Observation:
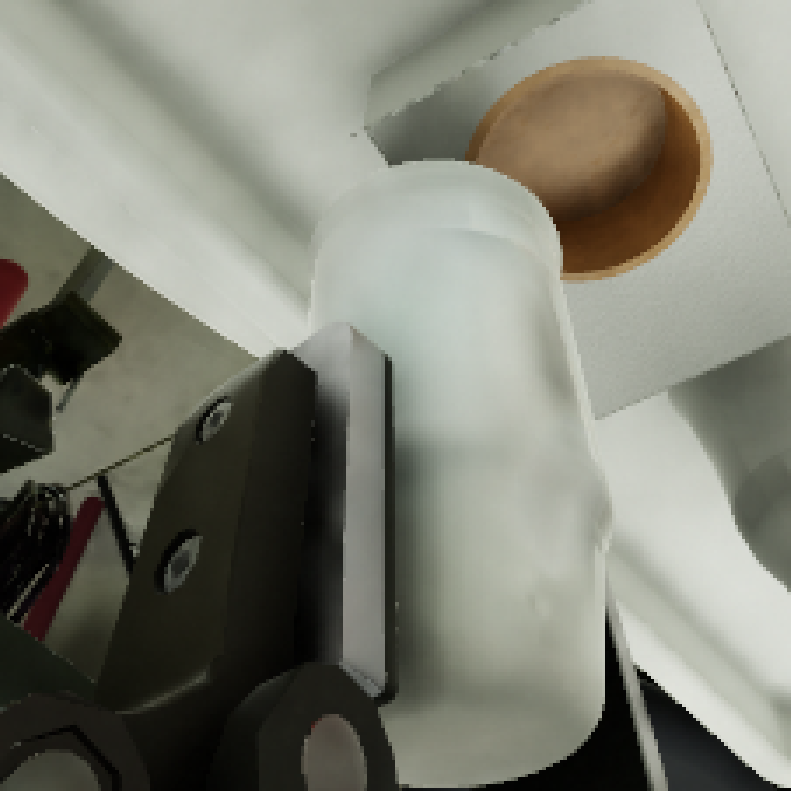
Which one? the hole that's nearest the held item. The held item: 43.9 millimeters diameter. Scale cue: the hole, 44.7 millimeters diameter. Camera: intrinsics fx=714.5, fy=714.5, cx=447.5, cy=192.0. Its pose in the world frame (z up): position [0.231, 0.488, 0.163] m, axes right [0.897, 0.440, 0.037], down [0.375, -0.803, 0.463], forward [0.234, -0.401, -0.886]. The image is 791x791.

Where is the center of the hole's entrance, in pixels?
(587, 178)
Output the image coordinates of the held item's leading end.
(435, 262)
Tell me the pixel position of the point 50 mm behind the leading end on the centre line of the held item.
(450, 535)
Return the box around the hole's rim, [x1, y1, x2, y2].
[474, 68, 700, 272]
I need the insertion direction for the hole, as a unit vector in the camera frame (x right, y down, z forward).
[-0.04, -0.46, 0.89]
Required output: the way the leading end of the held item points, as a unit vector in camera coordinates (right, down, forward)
[-0.05, -0.57, 0.82]
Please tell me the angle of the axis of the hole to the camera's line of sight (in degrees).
29°
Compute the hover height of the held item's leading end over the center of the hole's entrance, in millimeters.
19.1 mm
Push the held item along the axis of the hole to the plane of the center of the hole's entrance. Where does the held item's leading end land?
(433, 209)
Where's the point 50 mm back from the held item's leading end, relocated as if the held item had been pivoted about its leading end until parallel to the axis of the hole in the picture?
(444, 501)
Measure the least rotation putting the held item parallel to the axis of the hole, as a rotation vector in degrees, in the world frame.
[-6, -4, 0]
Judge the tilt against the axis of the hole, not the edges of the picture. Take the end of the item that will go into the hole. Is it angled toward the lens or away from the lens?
Toward the lens
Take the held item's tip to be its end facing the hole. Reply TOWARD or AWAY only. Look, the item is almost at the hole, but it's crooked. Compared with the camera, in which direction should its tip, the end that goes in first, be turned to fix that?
AWAY
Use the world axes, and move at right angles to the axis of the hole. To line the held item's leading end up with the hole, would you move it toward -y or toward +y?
+y
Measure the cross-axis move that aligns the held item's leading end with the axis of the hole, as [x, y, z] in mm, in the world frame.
[24.6, 19.2, 0.0]
